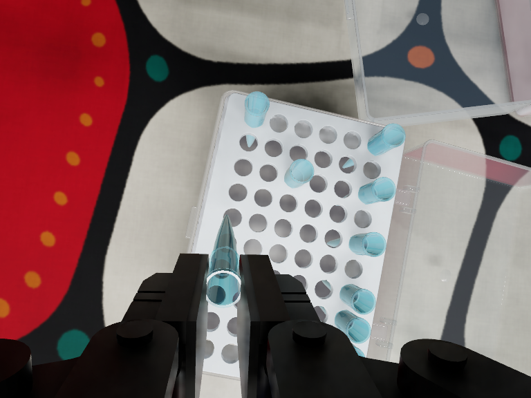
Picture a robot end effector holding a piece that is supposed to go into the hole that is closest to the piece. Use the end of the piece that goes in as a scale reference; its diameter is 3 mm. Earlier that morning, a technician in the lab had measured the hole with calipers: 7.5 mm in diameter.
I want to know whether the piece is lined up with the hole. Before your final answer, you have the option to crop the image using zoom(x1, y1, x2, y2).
zoom(170, 150, 270, 250)
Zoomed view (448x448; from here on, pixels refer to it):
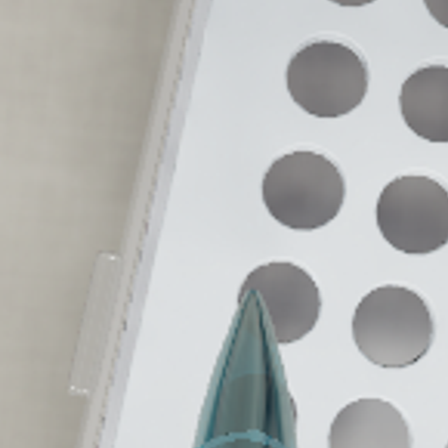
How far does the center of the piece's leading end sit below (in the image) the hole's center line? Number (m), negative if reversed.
-0.0001
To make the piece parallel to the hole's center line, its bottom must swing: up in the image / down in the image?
Down
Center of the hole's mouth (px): [279, 301]
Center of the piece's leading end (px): [252, 297]
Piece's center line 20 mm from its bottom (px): [249, 357]
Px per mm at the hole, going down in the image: 11.1
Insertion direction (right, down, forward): [-0.09, 0.08, 0.99]
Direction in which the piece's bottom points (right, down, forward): [-0.08, -0.19, 0.98]
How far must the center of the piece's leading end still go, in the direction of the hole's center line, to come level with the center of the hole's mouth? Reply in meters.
Unclear from nearly end-on: about 0.0000 to 0.0180 m. A look from the side would help.
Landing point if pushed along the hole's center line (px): [252, 300]
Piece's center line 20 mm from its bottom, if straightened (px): [253, 287]
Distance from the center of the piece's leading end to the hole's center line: 0.0025 m
